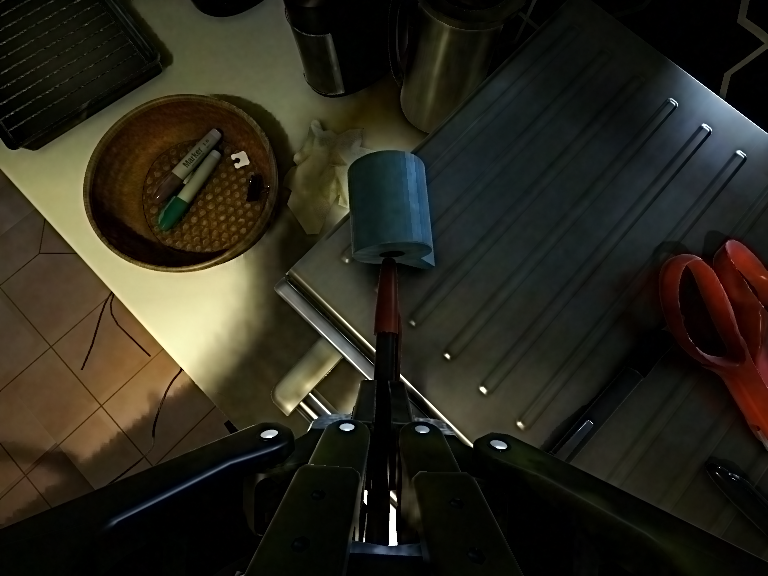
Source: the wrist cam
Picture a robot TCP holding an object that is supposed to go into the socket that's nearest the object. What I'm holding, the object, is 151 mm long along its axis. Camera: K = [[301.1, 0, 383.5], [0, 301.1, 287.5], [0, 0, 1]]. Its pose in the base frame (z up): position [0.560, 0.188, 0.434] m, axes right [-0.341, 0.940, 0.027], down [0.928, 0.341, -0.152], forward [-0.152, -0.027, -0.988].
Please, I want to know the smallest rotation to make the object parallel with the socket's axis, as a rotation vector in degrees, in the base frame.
[-5, 12, 7]
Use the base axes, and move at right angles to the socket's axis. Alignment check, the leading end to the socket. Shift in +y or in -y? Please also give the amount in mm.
1.6 mm +y
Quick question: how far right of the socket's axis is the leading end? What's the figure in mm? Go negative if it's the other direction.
-1.9
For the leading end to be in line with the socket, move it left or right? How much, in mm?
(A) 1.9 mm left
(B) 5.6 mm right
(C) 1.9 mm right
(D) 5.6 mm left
C
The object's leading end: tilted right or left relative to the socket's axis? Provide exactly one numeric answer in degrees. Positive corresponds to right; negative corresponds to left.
6.2
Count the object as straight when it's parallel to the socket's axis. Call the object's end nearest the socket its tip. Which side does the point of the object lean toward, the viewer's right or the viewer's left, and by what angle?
The viewer's right, 6.2°
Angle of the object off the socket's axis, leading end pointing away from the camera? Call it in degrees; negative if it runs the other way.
13.9
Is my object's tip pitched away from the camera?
Yes.
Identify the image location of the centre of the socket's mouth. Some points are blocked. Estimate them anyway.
(392, 254)
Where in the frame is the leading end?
(389, 260)
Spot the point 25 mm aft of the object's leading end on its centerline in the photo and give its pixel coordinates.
(386, 308)
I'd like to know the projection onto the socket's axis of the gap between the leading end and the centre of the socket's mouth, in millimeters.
2.3
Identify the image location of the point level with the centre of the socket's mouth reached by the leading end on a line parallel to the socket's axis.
(388, 255)
